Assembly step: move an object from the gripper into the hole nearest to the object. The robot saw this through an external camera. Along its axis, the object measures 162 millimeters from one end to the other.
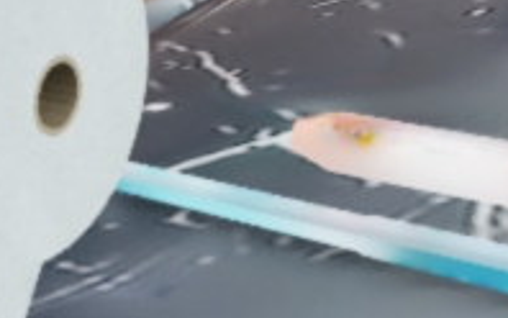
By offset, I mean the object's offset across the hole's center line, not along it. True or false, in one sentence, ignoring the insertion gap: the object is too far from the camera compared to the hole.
True, it is too far from the camera.

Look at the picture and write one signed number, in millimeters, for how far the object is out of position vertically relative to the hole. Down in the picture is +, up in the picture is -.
-0.9 mm

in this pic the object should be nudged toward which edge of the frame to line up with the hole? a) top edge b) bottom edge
b

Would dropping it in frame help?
Yes
